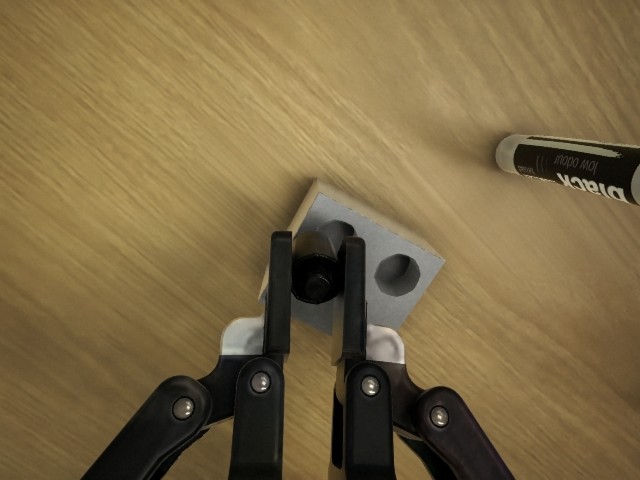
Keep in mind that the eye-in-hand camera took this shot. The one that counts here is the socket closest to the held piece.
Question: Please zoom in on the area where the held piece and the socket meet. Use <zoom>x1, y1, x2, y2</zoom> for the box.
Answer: <zoom>210, 170, 400, 360</zoom>
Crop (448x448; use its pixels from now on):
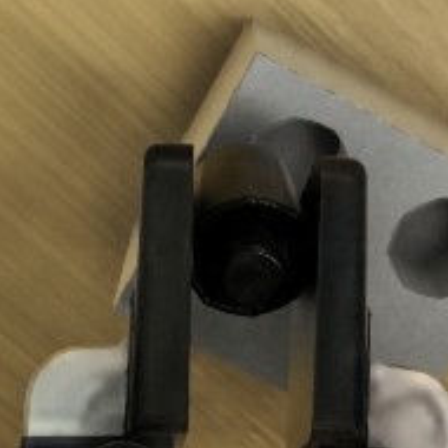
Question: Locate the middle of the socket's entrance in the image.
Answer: [295, 172]
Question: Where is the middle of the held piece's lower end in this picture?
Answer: [240, 190]
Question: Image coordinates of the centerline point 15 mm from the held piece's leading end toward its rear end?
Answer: [246, 234]
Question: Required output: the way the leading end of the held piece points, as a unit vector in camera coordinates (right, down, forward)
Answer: [-0.07, -0.39, 0.92]
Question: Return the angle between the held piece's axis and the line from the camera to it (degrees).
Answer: 25
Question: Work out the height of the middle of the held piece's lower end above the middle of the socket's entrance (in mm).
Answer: 12.1
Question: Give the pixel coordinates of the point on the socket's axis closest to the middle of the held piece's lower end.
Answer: [301, 196]
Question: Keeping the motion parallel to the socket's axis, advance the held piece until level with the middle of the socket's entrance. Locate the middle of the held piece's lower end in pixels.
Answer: [239, 167]
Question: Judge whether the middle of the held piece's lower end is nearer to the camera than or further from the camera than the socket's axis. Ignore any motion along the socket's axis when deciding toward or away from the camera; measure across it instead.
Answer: Nearer
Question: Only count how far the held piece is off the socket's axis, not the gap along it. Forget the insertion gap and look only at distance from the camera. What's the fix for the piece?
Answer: Move it away from the camera.
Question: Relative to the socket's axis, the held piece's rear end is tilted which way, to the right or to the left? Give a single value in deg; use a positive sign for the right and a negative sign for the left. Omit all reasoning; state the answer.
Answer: +1
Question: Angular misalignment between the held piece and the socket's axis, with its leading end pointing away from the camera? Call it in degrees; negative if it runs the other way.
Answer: -5
